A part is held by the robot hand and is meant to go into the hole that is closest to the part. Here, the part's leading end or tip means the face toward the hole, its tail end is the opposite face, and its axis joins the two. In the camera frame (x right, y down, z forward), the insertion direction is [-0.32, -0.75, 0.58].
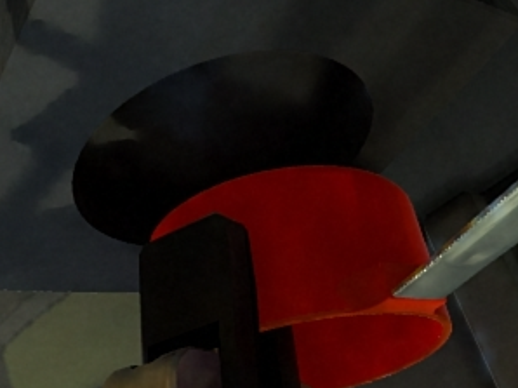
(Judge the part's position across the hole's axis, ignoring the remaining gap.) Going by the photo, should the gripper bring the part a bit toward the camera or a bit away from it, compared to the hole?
A bit toward the camera, 23 mm.
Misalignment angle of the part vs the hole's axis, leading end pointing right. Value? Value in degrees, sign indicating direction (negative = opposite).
+10
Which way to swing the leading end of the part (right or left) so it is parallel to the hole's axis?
left
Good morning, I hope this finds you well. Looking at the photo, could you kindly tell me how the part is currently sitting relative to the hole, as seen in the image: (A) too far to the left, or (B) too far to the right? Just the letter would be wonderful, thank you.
B
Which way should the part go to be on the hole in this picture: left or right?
left
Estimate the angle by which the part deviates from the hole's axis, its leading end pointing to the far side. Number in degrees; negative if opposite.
-1
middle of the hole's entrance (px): [227, 162]
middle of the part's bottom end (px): [279, 229]
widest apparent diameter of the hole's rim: 314 px
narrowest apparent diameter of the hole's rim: 174 px
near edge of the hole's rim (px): [187, 65]
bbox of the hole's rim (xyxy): [72, 50, 371, 247]
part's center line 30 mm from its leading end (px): [303, 354]
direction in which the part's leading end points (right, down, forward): [-0.16, -0.81, 0.56]
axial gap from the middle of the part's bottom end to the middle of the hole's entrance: 7 mm
